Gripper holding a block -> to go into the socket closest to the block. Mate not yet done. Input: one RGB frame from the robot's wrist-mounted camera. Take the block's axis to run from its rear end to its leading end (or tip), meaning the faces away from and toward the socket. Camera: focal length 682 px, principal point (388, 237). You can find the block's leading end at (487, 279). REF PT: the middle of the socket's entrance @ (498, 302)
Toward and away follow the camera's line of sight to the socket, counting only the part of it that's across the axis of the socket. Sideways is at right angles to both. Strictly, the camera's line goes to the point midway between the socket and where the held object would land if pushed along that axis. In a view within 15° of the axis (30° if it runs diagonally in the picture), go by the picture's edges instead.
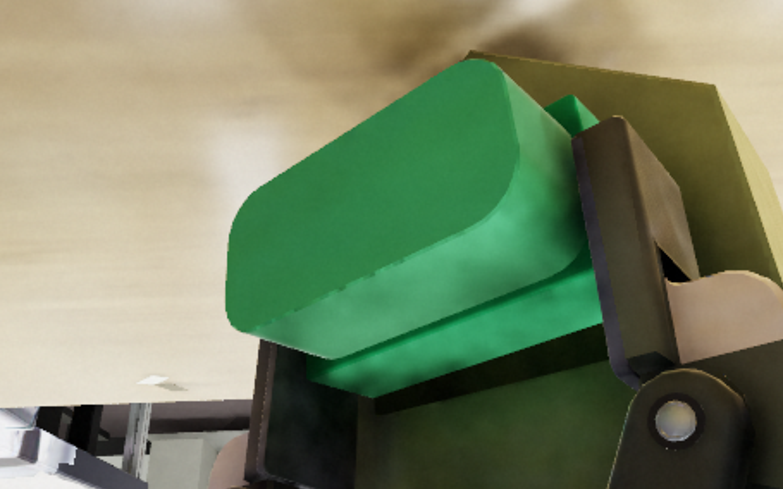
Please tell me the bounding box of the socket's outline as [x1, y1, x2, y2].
[371, 169, 685, 417]
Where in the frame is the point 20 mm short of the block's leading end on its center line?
(423, 245)
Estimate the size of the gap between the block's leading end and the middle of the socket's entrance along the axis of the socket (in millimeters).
4.4
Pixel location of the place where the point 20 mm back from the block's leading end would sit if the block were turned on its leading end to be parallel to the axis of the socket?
(424, 243)
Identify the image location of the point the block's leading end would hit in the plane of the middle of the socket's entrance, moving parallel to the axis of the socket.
(499, 286)
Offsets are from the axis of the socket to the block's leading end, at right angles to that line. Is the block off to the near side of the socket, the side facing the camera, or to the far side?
far
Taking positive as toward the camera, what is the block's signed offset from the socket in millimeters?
-1.6 mm
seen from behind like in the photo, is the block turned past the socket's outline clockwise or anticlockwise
anticlockwise
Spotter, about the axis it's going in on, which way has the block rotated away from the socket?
Counterclockwise
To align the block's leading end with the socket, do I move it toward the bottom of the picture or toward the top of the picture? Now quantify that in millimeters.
2.8 mm down
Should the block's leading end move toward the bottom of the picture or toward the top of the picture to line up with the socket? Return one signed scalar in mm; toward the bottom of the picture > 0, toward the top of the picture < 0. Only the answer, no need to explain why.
2.8
